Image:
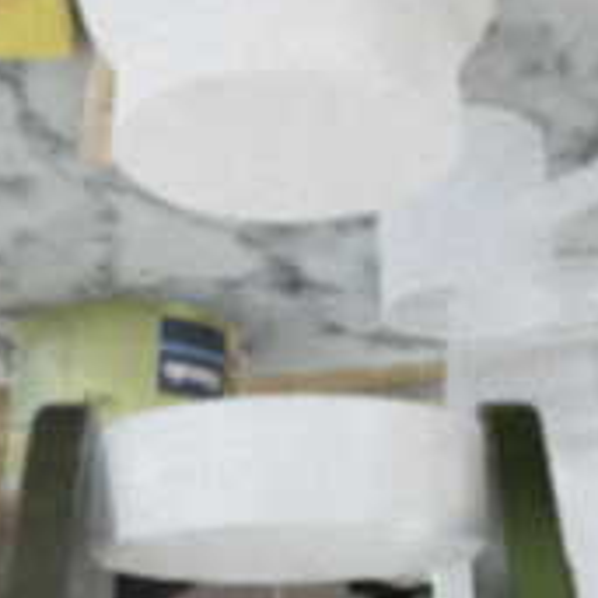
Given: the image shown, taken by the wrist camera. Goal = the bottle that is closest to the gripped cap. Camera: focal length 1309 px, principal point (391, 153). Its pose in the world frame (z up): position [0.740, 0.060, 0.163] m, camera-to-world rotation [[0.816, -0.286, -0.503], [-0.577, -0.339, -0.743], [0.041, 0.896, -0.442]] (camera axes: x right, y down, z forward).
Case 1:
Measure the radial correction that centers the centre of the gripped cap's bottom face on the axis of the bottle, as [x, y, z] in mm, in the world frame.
[10.4, 13.0, 0.0]
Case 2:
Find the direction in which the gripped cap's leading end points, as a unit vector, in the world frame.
[0.02, 0.01, -1.00]
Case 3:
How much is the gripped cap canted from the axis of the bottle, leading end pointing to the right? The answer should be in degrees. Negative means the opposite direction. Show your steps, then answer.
Leading end at (293, 444)
10 mm back along its center line: (293, 530)
If it were straight, that would be at (293, 530)
The difference has a component of 0.7 px to the left
At about 8.64 px/mm, that's 0.7 / 8.64 = 0.1 mm
Its rear end leans asin(0.1 / 10) = 1° that way, so its leading end points to the right
So: 1
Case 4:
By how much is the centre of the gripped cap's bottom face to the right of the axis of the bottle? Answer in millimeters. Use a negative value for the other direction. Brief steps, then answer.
Leading end at (293, 444), bottle at (289, 153)
Gap along the axis ≈ 30.5 mm
Pushed straight on, it lands at (291, 210)
Its miss has a component of 1.5 px to the right
Scale that way ≈ 8.09 px/mm
Offset = 1.5 / 8.09 = 0.2 mm
So: 0.2
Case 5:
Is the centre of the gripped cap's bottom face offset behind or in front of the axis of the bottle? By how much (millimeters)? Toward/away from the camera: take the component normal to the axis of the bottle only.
behind, 16.6 mm
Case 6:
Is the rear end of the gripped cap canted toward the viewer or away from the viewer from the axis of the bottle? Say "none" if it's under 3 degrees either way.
none
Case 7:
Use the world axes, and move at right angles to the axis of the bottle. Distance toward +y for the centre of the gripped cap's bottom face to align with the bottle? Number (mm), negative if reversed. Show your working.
Move to the right ≈ -0.2 mm, along [0.78, -0.63, 0.00]
Move away from the viewer ≈ -16.6 mm, along [-0.63, -0.78, 0.00]
y: -0.2 × -0.63 + -16.6 × -0.78 = 13.1 mm
So: 13.1
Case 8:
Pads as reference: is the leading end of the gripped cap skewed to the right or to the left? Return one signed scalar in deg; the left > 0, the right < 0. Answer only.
0
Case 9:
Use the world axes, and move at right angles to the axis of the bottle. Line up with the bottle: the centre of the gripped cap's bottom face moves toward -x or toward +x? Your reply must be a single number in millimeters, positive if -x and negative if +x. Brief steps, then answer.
Move to the right ≈ -0.2 mm, along [0.78, -0.63, 0.00]
Move away from the viewer ≈ -16.6 mm, along [-0.63, -0.78, 0.00]
x: -0.2 × 0.78 + -16.6 × -0.63 = 10.3 mm
So: -10.3
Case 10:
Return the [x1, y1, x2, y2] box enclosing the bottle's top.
[111, 67, 463, 222]
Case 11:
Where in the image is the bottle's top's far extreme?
(290, 223)
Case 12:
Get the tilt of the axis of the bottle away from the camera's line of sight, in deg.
64 degrees
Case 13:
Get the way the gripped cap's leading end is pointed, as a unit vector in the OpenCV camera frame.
[-0.03, -0.91, 0.42]
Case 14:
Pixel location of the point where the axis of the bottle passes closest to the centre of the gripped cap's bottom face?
(291, 407)
